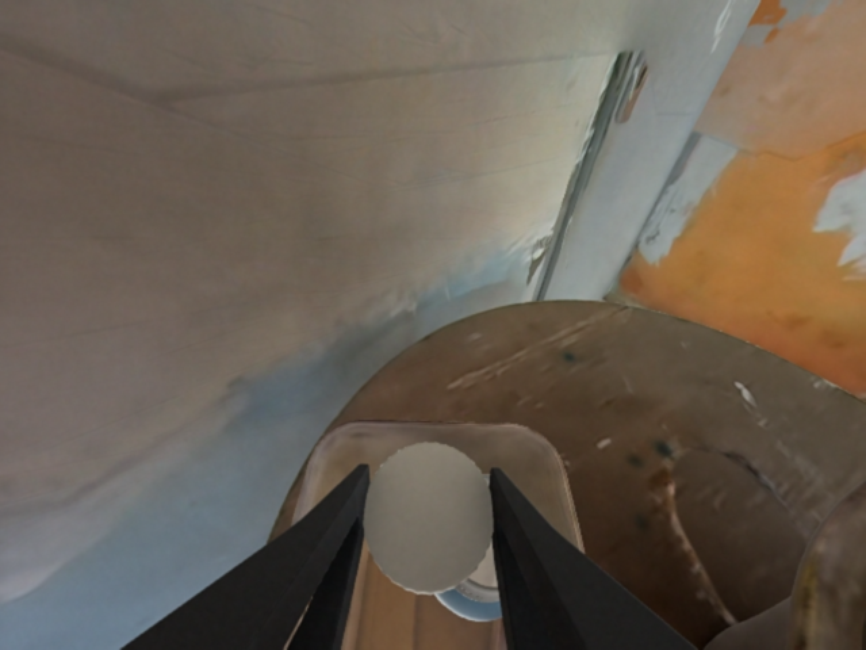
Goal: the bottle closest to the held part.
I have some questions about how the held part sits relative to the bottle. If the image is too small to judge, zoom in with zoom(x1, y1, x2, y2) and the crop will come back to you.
zoom(290, 260, 680, 650)
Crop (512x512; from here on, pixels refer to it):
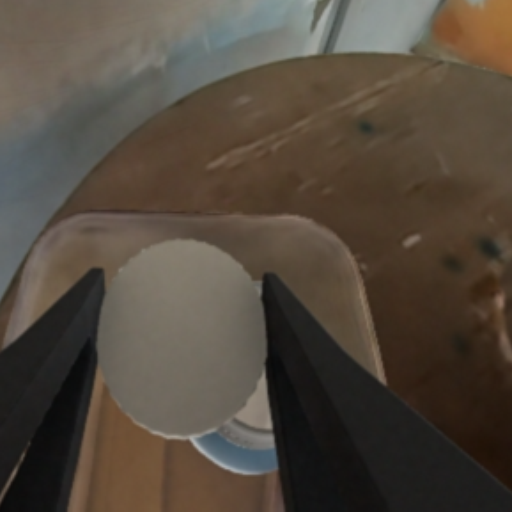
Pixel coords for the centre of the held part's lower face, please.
(182, 336)
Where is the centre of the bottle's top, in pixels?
(261, 350)
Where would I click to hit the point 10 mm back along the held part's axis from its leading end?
(182, 327)
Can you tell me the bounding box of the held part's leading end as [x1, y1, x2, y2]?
[103, 256, 260, 438]
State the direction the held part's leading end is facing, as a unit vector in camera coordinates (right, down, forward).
[-0.01, 0.67, 0.74]
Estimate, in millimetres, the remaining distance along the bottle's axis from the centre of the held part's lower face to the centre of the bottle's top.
Can't tell exactly when looking along the axis: about 0 to 14 mm. A look from the side would help.
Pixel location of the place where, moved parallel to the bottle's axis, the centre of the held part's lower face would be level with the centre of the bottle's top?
(182, 337)
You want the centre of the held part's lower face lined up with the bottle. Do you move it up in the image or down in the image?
Down
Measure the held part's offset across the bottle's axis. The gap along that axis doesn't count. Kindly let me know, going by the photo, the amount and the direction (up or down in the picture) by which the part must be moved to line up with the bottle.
Down, 3 mm
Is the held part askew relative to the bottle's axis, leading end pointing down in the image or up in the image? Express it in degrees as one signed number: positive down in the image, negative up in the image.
0
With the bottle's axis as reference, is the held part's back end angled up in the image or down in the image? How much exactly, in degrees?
0°
